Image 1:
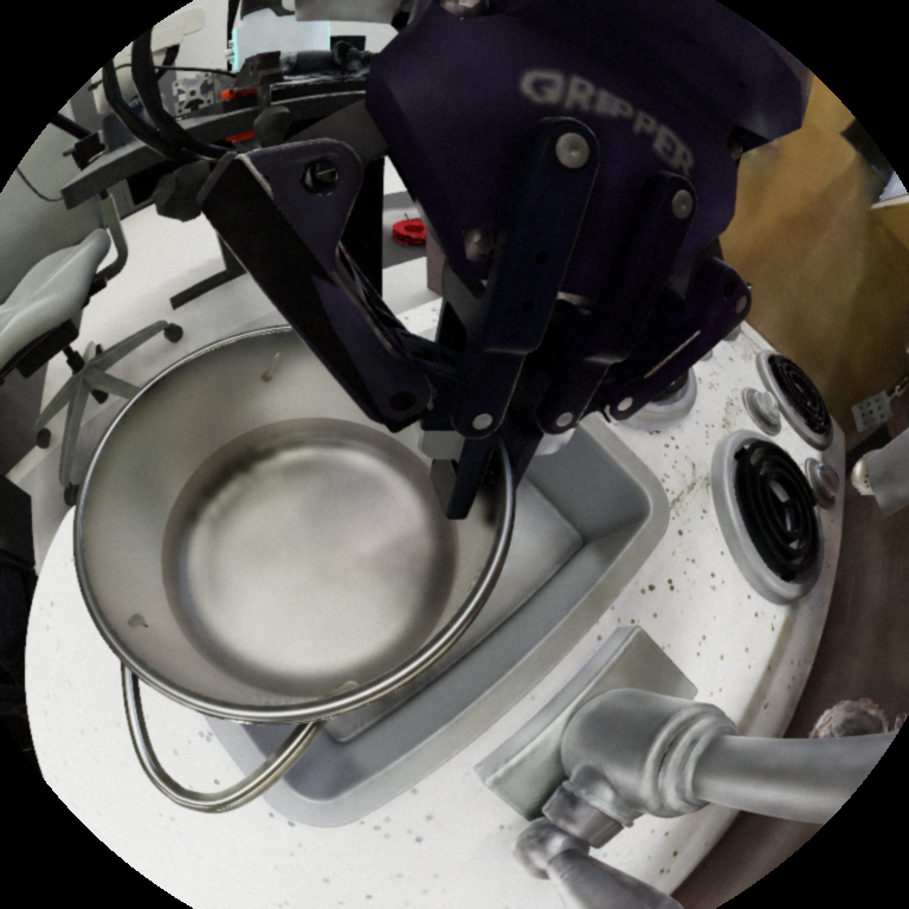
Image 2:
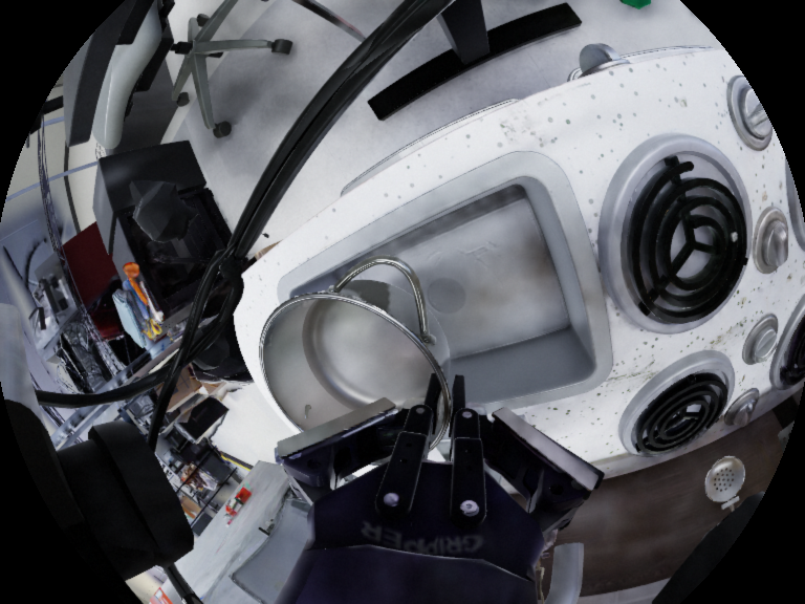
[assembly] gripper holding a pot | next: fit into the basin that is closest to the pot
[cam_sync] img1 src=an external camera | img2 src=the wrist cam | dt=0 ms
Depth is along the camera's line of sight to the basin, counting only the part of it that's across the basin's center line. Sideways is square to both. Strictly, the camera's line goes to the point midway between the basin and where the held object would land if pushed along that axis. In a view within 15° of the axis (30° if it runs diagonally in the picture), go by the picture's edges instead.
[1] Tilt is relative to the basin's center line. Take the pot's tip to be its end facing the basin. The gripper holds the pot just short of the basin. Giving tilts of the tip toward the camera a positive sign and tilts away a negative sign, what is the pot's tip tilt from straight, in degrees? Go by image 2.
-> -9.5°

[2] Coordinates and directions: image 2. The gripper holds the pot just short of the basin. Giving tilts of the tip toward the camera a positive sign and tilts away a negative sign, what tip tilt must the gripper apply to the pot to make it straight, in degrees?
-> +9.5°

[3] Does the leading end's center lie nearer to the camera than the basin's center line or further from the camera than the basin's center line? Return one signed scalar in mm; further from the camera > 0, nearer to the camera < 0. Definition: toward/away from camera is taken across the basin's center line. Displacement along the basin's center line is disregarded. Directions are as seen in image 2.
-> 28.0

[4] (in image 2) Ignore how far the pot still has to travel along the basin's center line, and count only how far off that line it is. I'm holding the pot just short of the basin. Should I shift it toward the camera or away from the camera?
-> I should shift it toward the camera.

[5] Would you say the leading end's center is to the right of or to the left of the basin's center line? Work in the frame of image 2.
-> Left

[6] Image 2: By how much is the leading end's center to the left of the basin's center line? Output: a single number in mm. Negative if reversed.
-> 31.5
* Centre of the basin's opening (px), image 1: [401, 519]
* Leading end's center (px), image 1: [307, 550]
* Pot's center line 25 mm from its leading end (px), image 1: [293, 519]
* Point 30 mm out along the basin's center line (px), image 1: [401, 491]
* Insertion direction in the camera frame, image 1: [-0.13, 0.51, 0.85]
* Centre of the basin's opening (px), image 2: [430, 336]
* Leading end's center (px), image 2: [376, 349]
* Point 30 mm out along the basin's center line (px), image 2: [419, 361]
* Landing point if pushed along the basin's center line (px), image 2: [382, 340]
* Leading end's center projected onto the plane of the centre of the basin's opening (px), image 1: [314, 557]

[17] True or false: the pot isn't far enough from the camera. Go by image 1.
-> True

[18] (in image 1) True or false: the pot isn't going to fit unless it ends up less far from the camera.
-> False

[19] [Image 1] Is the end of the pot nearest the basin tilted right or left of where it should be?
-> left
